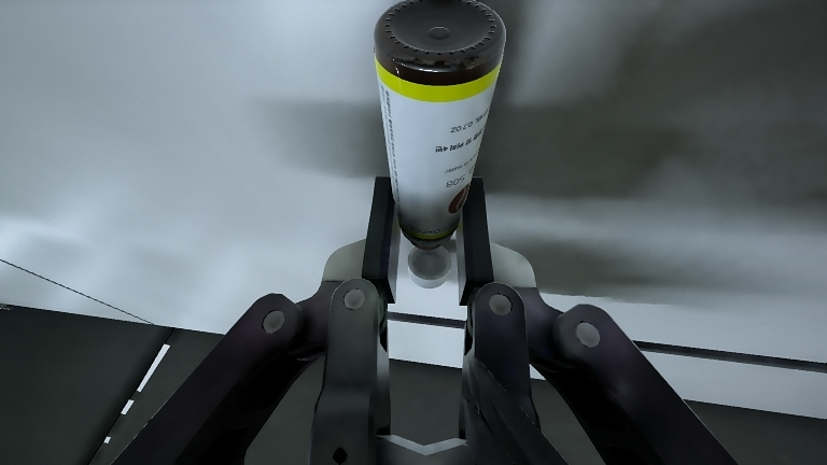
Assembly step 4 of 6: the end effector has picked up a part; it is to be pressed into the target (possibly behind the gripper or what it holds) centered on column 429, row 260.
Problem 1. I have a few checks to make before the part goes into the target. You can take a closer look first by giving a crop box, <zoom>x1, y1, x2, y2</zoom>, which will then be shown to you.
<zoom>320, 60, 550, 290</zoom>
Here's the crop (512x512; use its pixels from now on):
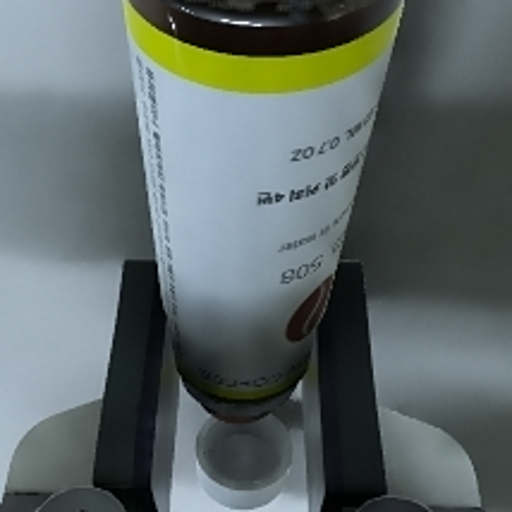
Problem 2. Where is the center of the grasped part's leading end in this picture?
(238, 384)
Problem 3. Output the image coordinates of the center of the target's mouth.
(244, 446)
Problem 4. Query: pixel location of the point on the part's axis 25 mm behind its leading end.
(243, 304)
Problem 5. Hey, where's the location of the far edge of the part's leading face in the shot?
(241, 346)
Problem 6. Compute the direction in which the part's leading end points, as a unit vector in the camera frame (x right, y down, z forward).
[0.01, 0.48, 0.88]
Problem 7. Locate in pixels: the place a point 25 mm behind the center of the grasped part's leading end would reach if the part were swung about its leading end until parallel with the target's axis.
(244, 287)
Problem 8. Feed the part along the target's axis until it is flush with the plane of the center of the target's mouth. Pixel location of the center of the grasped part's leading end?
(234, 455)
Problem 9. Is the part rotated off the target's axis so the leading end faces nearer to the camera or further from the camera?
Further
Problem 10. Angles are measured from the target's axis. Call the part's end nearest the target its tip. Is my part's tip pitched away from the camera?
Yes.
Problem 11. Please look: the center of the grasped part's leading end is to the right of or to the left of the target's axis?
Left
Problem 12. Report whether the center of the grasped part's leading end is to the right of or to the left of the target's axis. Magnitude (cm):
0.19 cm left
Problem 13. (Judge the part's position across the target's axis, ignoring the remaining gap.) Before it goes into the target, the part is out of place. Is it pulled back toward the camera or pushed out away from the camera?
Pulled back
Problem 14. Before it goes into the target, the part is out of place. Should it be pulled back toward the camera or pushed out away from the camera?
Pushed out
